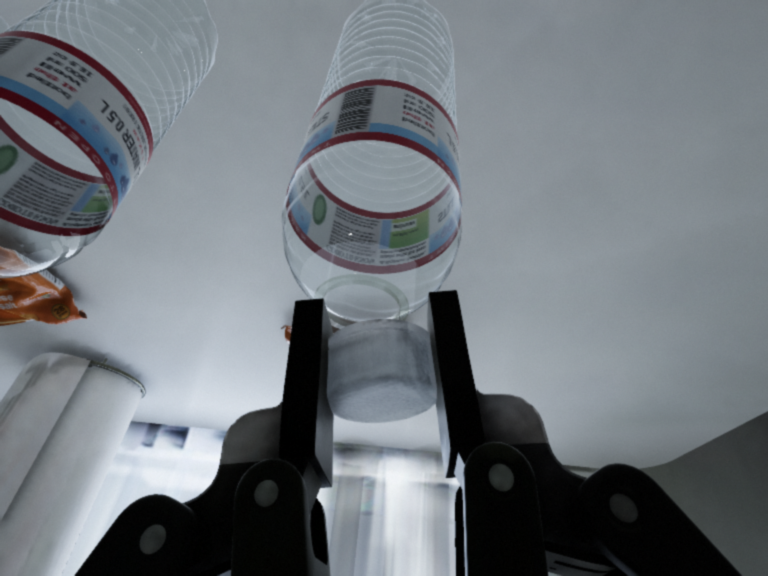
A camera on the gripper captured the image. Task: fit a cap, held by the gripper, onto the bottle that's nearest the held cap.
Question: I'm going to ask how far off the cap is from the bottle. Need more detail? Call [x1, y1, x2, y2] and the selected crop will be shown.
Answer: [190, 180, 510, 500]
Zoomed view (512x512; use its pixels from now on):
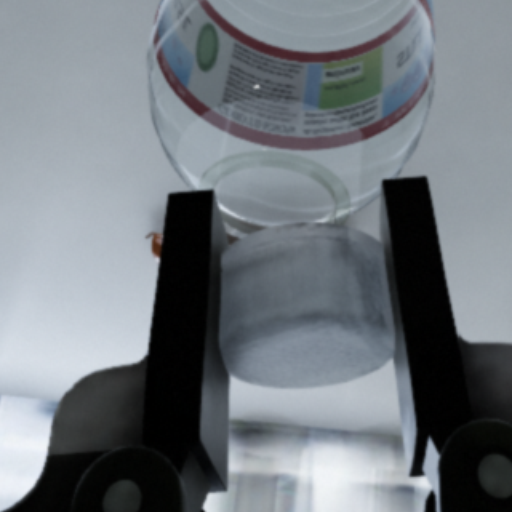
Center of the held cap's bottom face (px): (302, 272)
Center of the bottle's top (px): (273, 206)
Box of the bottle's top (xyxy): [197, 157, 349, 247]
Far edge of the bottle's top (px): (269, 247)
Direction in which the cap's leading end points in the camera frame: [-0.07, -0.78, 0.62]
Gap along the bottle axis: 20.8 mm
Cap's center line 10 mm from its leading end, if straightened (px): (296, 329)
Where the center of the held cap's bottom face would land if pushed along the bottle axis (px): (312, 171)
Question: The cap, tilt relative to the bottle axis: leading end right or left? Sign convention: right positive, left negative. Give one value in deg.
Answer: -8
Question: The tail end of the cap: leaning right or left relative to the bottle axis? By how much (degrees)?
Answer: 8° right
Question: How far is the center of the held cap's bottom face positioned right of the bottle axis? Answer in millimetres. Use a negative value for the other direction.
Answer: 6.4
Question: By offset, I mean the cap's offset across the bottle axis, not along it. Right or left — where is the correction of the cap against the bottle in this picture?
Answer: Left
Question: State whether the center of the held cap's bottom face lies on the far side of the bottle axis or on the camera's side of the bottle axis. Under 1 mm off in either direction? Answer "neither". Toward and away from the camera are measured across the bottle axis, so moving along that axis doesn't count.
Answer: Camera's side
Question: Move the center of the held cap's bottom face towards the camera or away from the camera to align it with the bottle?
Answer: Away
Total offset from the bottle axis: 13.7 mm
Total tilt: 8°
